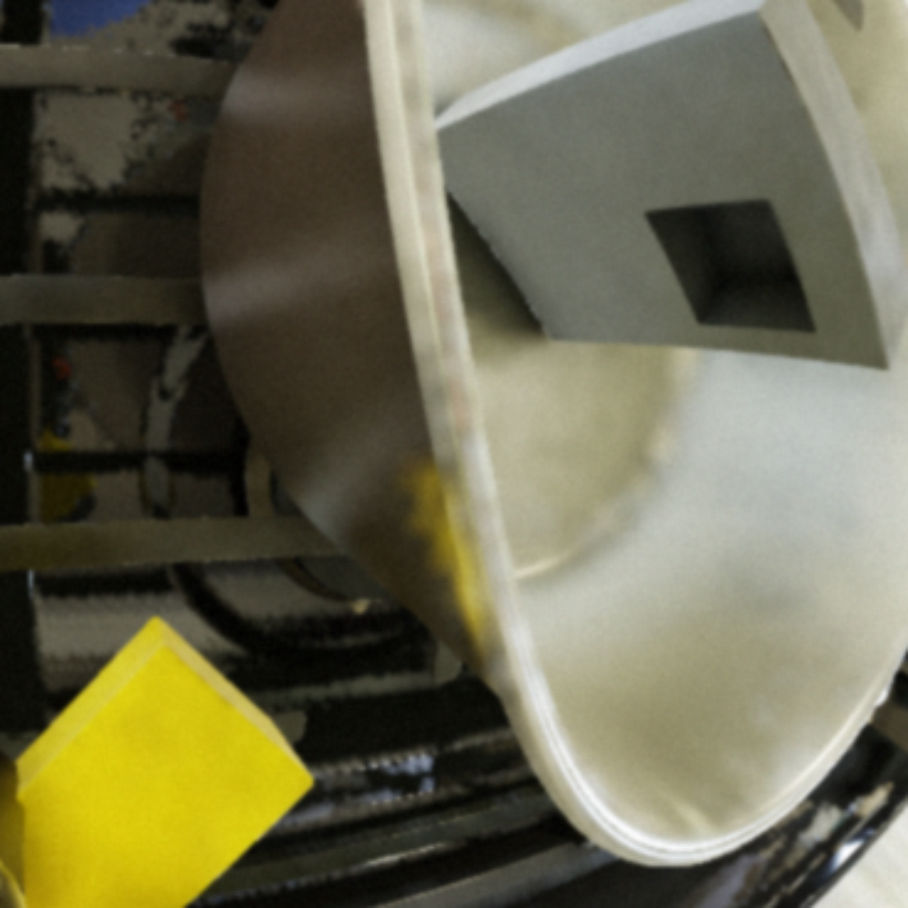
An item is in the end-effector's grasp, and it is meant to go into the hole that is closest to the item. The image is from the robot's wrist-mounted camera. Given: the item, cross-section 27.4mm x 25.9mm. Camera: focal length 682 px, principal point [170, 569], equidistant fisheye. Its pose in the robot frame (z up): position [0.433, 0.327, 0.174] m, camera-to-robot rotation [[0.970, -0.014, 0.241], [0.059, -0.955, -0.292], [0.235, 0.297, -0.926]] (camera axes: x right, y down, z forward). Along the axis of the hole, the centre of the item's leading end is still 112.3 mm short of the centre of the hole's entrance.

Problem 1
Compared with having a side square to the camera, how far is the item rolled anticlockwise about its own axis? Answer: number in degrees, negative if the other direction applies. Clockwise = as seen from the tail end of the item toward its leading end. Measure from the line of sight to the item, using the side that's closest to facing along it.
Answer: -15
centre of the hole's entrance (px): [731, 268]
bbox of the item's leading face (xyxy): [155, 613, 317, 782]
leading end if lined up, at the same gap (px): [324, 782]
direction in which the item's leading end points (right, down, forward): [0.69, -0.73, -0.01]
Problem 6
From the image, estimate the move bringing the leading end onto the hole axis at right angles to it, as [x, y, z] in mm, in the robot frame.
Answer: [11.9, -10.4, 10.0]
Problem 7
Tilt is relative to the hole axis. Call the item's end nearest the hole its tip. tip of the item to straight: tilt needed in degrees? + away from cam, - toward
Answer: -3°
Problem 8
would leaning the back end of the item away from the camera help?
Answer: yes
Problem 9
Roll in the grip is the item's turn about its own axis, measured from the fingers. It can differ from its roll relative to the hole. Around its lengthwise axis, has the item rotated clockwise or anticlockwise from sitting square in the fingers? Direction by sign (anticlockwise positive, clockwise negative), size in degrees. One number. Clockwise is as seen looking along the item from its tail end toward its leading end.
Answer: +7
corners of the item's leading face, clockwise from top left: [155, 613], [273, 721], [317, 782], [165, 644]
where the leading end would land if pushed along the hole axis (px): [653, 196]
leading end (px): [228, 689]
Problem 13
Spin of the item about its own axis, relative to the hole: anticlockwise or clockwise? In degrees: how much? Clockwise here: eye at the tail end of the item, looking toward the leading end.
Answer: 16 degrees anticlockwise
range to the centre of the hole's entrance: 13.8 cm
